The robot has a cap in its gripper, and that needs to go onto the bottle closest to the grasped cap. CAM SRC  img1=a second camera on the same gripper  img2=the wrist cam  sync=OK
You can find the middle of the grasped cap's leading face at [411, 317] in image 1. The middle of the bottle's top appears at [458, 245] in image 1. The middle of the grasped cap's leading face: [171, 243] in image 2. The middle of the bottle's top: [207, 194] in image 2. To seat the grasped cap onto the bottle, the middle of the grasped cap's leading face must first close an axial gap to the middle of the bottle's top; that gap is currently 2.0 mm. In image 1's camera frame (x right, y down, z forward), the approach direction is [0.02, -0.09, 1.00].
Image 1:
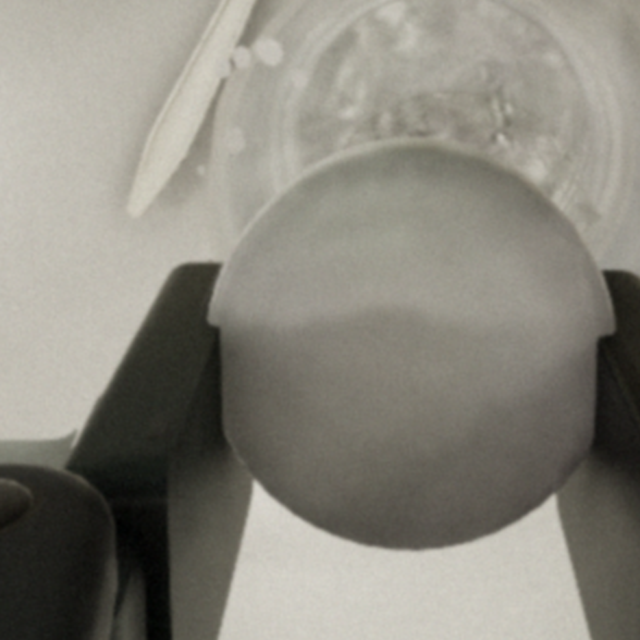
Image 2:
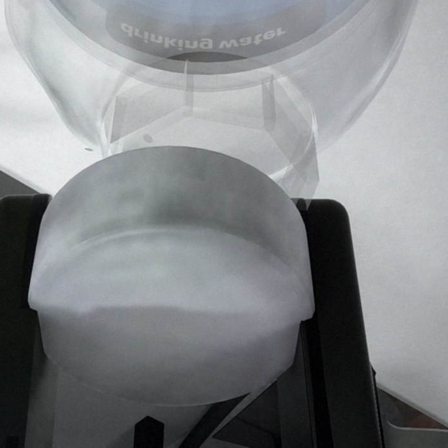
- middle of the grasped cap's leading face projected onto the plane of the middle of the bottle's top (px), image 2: [172, 230]
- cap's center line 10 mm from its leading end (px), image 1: [410, 348]
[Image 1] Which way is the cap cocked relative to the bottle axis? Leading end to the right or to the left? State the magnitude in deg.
left, 1 deg
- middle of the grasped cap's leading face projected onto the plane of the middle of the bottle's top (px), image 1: [412, 311]
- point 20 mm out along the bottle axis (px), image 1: [465, 294]
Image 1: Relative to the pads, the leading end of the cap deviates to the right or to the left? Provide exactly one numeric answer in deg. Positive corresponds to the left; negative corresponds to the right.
-1
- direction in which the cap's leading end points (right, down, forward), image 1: [0.00, -0.09, 1.00]
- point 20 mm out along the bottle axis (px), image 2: [205, 338]
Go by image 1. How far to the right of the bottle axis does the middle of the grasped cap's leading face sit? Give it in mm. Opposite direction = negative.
-3.8
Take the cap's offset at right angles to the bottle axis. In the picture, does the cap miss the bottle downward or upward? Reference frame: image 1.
It misses downward in the picture.
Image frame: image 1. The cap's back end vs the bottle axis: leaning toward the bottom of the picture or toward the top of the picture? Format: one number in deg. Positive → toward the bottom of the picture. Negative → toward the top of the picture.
0
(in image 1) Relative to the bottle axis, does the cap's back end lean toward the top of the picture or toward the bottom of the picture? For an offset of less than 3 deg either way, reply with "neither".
neither
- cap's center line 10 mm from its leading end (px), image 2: [169, 312]
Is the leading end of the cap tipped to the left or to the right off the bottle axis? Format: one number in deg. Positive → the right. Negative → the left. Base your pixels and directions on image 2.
-1
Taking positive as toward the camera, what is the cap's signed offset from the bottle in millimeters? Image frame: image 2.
-5.6 mm
